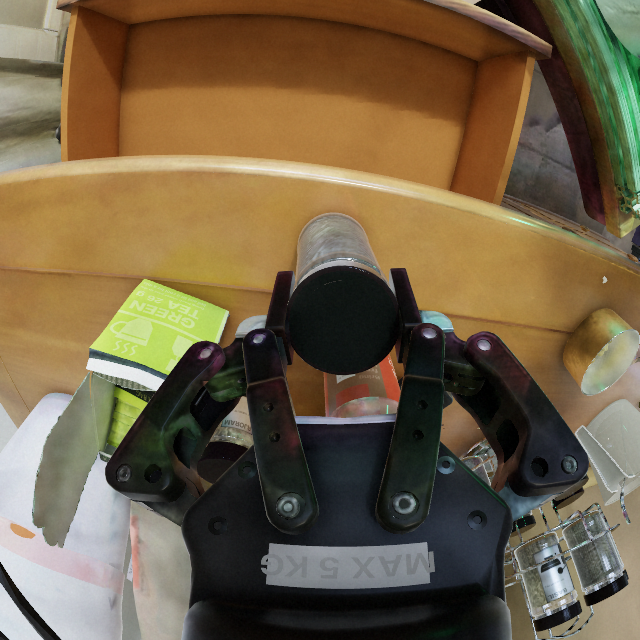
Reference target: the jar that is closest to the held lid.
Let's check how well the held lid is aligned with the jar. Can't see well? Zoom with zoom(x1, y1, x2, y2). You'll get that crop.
zoom(250, 240, 440, 430)
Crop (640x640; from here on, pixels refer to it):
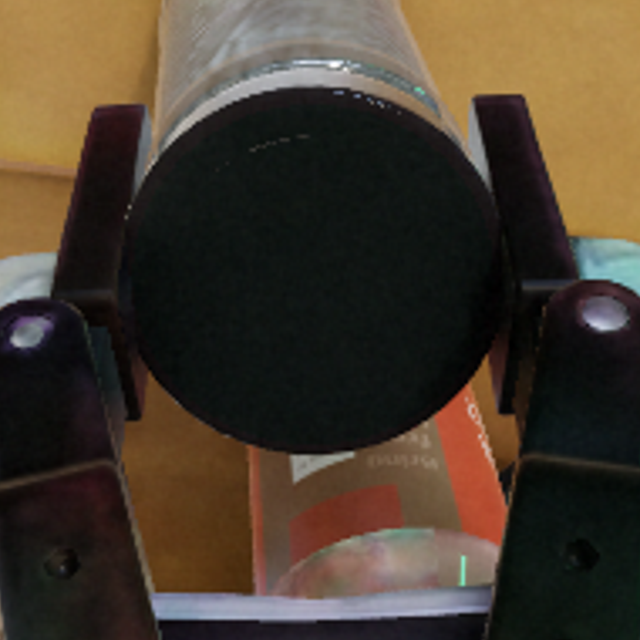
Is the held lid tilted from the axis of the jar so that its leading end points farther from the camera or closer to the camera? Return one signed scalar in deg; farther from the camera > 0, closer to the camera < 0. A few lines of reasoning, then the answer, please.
If it were straight, the held lid would be seen about 33° from end-on
It's seen about 18° from end-on
Its tail end leans 33 - 18 = 15° closer to the camera, so its leading end points farther from the camera
Answer: 15
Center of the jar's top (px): x=312, y=220
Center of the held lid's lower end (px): x=313, y=248
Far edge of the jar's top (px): x=333, y=353
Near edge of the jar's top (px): x=287, y=65
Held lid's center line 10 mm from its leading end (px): x=313, y=275
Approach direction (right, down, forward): [-0.03, -0.56, 0.83]
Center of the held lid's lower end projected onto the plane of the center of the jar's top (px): x=308, y=221
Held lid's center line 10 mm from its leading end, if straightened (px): x=320, y=295
